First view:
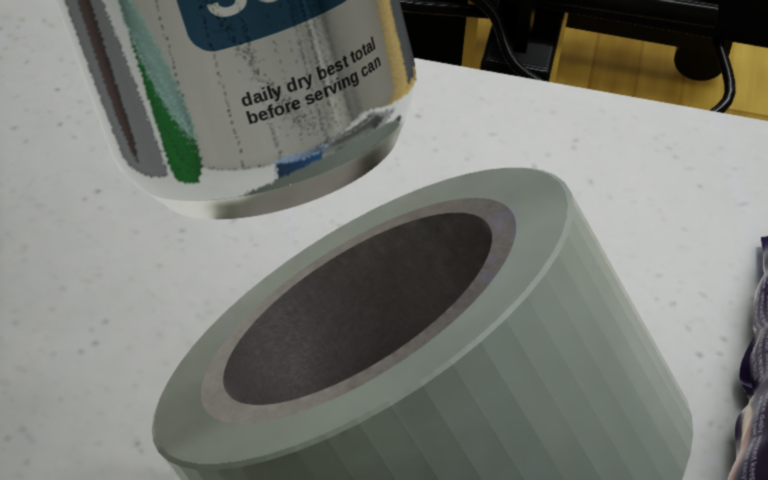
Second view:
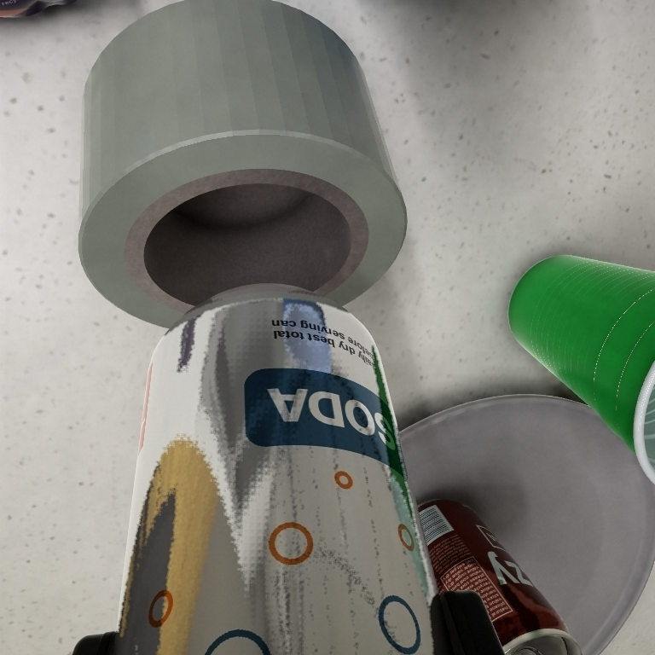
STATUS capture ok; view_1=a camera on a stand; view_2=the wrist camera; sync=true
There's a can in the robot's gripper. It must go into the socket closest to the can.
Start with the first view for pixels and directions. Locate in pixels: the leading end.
[279, 159]
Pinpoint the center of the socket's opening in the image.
[355, 303]
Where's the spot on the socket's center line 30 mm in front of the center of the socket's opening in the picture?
[274, 177]
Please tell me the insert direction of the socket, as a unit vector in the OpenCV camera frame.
[0.50, 0.80, 0.33]
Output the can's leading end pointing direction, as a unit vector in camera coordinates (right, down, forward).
[0.24, 0.86, 0.45]
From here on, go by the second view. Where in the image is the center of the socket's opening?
[250, 256]
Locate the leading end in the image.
[265, 349]
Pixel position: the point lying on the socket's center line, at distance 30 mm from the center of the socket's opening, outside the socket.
[264, 346]
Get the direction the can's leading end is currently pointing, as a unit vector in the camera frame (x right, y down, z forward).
[-0.12, -0.69, 0.71]
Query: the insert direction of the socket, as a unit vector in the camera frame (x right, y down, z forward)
[-0.18, -0.86, 0.48]
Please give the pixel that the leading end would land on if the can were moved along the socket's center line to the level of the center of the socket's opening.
[250, 248]
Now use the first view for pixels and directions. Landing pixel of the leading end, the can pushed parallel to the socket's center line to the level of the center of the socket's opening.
[368, 300]
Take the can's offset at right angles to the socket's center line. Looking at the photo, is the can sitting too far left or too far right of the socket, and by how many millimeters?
Too far right, 2.5 mm
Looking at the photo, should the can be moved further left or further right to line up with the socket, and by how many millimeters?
Further left, 2.5 mm
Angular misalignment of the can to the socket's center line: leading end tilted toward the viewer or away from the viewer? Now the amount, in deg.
9 degrees away
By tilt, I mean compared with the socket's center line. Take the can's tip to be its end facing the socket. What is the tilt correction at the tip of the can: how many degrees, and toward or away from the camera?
9° toward the camera
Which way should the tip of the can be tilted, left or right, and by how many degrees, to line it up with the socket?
Right, 14 degrees
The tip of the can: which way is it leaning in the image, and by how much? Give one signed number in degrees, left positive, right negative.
14°
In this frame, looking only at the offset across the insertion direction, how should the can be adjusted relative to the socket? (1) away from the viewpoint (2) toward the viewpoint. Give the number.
1
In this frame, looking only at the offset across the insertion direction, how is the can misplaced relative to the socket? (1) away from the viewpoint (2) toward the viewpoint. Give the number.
2
